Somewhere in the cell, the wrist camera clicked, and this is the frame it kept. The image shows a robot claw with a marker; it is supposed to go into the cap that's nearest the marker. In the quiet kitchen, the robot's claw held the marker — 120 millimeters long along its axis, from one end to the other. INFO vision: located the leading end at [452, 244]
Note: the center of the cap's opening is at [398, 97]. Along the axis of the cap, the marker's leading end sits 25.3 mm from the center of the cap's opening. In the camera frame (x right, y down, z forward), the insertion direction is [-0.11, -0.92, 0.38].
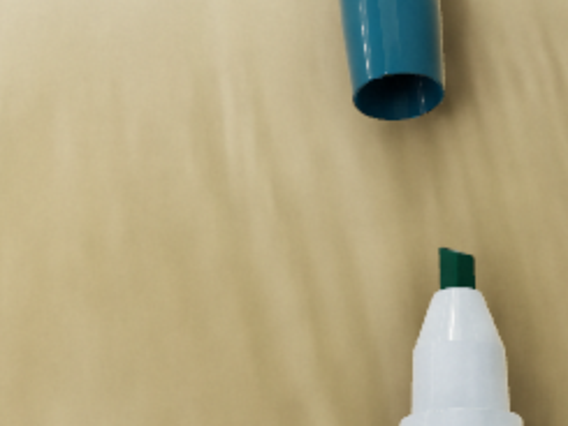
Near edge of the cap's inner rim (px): [395, 73]
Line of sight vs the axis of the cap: 58.5 deg
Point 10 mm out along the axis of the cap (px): [405, 156]
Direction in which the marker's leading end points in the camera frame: [-0.02, -0.93, 0.37]
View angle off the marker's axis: 68.0 deg
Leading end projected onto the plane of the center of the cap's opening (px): [433, 87]
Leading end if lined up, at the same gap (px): [415, 253]
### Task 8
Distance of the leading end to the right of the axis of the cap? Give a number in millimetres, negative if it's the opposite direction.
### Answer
5.2
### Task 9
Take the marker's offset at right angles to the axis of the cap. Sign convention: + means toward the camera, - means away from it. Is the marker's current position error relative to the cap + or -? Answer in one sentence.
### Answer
The error is +.
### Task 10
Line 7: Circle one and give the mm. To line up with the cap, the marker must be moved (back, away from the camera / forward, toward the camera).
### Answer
Back, away from the camera, 1.7 mm
